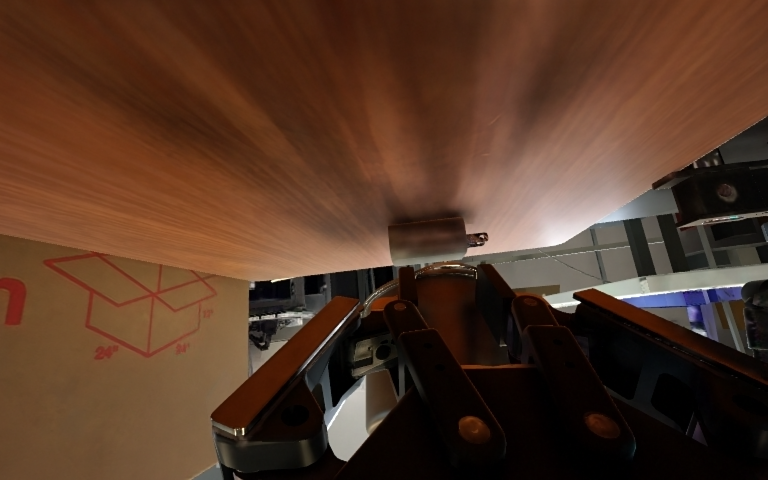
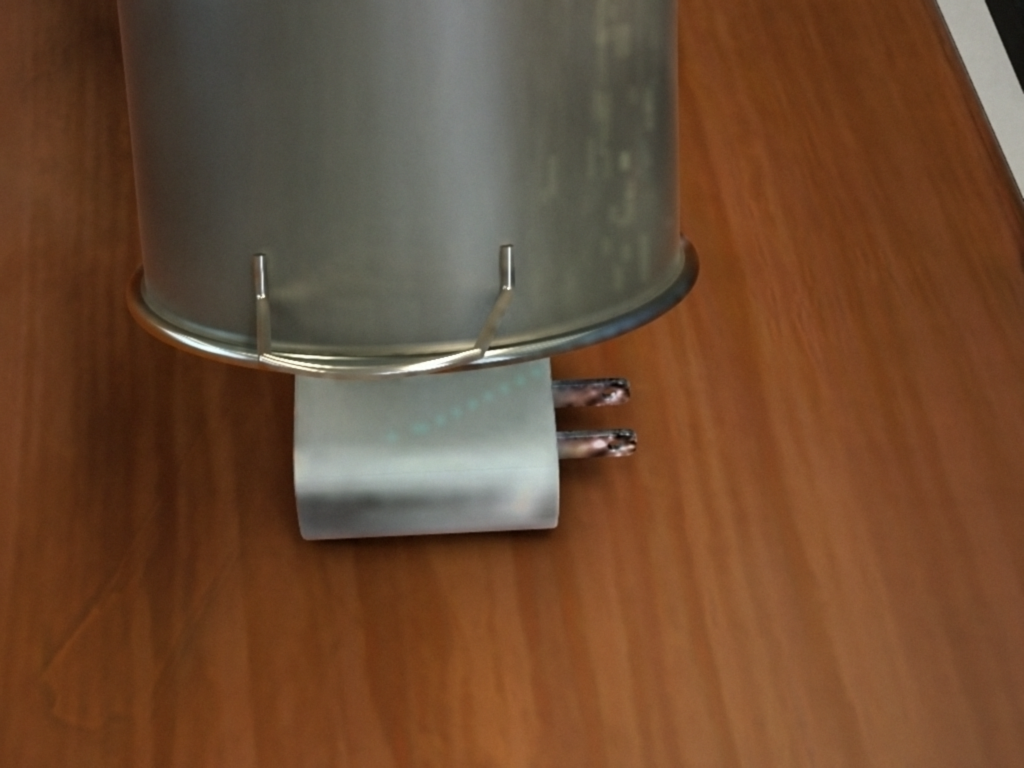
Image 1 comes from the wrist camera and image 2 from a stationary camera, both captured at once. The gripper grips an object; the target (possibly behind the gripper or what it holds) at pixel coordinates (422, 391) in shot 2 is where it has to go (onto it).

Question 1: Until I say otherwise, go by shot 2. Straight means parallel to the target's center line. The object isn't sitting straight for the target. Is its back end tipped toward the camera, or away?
Away

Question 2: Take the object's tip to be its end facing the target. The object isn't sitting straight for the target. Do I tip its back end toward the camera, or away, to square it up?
Toward

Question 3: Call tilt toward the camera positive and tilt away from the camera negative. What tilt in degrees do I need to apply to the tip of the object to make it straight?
-28°

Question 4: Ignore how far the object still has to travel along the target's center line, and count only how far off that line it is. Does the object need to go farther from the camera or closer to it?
Farther from the camera, by 5 mm.

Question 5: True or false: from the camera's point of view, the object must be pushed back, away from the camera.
True

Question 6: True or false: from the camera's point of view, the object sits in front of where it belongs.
True
